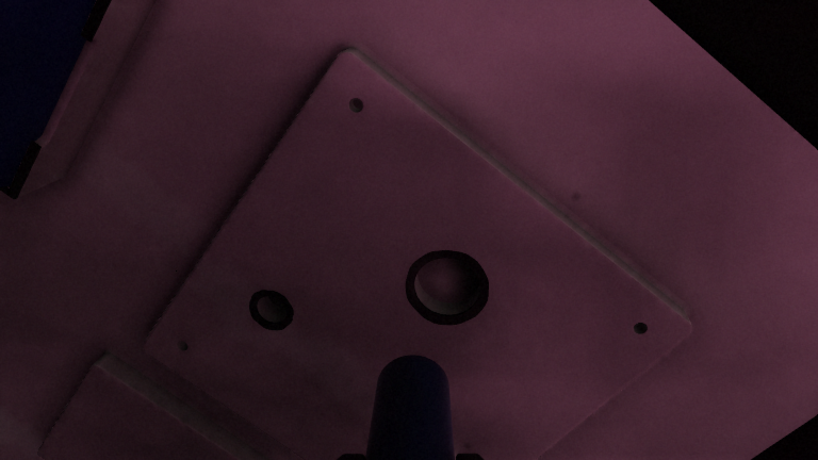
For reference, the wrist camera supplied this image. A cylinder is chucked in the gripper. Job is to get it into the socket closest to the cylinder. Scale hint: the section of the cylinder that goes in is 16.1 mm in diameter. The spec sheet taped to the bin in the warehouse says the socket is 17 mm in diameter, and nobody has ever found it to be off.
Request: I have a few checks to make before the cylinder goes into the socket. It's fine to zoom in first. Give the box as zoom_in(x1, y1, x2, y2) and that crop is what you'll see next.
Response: zoom_in(290, 130, 620, 460)
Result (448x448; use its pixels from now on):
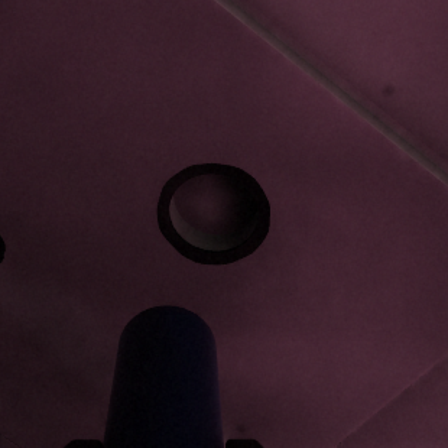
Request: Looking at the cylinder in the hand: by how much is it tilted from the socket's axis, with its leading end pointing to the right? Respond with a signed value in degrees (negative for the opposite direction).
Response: -5
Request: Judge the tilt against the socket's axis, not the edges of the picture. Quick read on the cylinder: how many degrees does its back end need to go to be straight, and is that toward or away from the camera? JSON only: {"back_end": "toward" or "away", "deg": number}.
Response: {"back_end": "away", "deg": 9}
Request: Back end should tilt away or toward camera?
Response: away
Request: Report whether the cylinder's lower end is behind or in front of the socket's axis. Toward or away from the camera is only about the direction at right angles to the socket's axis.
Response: behind
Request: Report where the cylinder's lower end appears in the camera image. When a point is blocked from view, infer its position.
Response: (167, 348)
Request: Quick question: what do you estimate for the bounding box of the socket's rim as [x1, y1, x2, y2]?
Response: [168, 174, 257, 253]
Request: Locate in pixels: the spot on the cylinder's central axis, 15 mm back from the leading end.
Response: (165, 401)
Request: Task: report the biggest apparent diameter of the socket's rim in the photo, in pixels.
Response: 90
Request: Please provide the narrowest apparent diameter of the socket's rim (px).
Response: 78
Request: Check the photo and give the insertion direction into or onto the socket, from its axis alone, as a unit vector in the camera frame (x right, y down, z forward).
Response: [0.14, -0.38, 0.91]
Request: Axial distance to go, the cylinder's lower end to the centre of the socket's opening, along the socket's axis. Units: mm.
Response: 29.4 mm
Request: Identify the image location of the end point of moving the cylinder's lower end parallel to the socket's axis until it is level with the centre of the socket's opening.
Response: (187, 255)
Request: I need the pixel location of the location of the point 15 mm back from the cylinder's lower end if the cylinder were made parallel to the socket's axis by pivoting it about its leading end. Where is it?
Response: (153, 412)
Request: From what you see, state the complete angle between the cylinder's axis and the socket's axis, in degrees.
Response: 11
